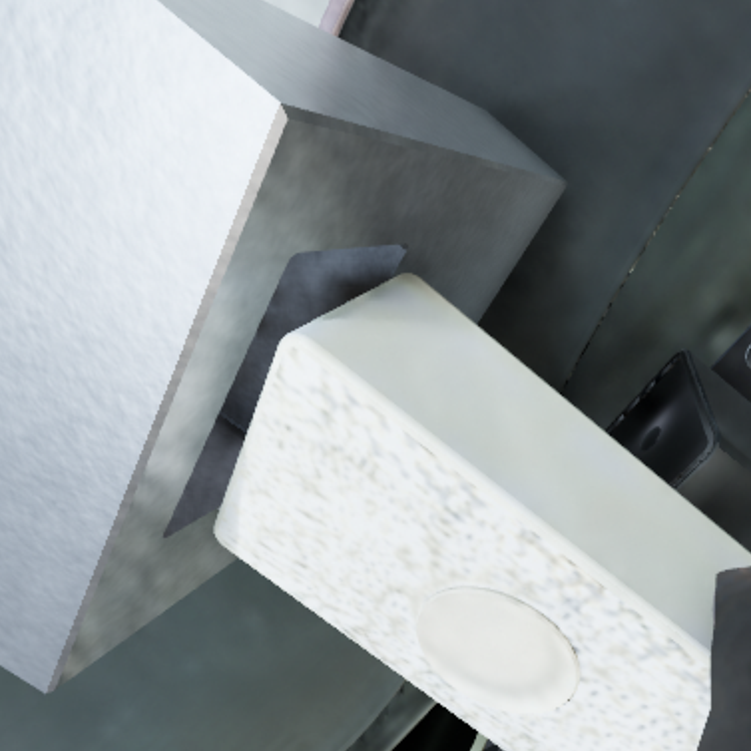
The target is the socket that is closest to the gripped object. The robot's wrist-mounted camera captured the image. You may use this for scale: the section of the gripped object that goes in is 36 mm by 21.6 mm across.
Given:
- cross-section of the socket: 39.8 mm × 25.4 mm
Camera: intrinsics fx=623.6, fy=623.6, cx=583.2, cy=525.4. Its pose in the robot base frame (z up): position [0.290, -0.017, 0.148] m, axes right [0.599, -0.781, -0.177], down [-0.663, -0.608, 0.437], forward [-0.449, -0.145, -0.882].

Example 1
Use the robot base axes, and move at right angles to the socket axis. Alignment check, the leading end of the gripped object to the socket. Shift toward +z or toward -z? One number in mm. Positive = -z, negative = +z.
3
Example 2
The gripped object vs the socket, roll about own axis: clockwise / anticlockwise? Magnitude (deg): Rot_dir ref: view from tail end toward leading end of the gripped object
13 degrees anticlockwise
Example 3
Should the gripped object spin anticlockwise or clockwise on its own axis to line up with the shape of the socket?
clockwise
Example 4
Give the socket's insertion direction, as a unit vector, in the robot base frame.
[0.00, 1.00, 0.00]
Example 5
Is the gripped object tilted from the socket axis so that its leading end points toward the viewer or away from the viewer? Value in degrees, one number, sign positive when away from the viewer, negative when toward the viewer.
-1
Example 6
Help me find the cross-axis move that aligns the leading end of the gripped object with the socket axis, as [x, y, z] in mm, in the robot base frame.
[-1.0, 0.0, -2.7]
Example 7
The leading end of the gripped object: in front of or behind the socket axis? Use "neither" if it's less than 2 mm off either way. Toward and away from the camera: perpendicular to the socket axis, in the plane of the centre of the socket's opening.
in front
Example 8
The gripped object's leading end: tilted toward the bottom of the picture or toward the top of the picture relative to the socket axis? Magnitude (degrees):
0 degrees
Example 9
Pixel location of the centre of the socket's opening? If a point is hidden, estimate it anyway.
[289, 387]
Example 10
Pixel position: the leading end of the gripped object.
[302, 404]
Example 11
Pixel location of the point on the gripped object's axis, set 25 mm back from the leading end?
[472, 533]
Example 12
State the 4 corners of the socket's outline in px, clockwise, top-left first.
[291, 253], [410, 243], [287, 466], [160, 541]
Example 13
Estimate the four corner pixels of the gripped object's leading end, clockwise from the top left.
[280, 326], [405, 263], [315, 450], [206, 536]
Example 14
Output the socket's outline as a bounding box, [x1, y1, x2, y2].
[160, 243, 410, 541]
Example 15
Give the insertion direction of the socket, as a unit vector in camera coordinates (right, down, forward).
[-0.78, -0.61, -0.14]
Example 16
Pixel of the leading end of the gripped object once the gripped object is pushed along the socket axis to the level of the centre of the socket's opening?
[278, 387]
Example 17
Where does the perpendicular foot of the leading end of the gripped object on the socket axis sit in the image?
[312, 405]
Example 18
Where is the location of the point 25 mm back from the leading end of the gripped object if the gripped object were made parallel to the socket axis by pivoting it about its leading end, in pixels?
[472, 532]
